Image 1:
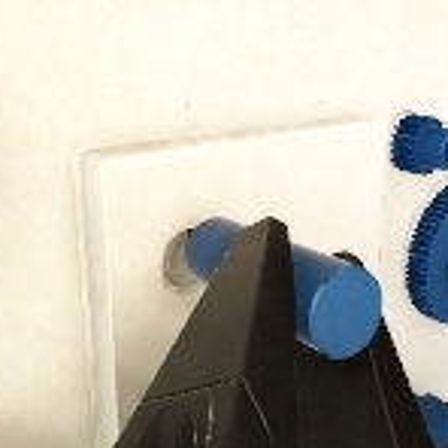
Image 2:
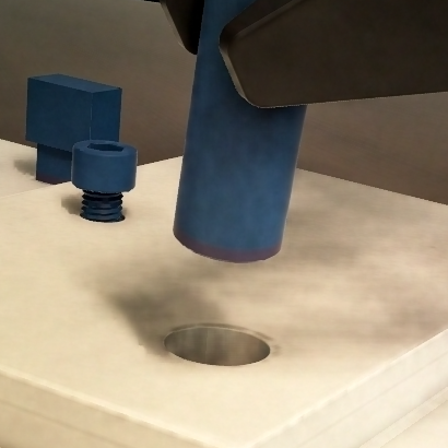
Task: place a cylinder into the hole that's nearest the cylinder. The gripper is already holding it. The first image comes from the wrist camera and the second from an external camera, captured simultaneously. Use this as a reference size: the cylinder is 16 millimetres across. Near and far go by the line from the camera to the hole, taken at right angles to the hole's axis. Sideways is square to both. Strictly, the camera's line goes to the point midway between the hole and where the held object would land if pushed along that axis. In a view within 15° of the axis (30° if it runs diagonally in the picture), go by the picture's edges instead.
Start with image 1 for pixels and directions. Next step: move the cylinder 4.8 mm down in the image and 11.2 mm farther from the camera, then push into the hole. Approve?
No. Tilt the cylinder's tail end 9 deg farther from the camera, pivoting on its leading end. Then make that move, and slide it straight in.
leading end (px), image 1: (215, 249)
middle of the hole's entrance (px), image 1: (190, 258)
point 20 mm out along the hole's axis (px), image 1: (233, 281)
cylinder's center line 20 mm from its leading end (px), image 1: (259, 270)
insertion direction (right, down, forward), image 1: [-0.61, -0.19, 0.76]
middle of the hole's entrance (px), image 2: (217, 345)
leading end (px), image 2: (227, 239)
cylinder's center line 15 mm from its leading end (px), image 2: (242, 144)
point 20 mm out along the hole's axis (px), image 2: (228, 225)
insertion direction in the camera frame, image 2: [-0.13, 0.94, 0.32]
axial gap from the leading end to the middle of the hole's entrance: 21.4 mm
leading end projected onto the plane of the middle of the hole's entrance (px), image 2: (214, 373)
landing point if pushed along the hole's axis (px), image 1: (168, 227)
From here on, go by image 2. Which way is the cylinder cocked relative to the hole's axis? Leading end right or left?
left
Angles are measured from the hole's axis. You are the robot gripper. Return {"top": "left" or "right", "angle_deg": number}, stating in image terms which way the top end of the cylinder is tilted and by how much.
{"top": "right", "angle_deg": 4}
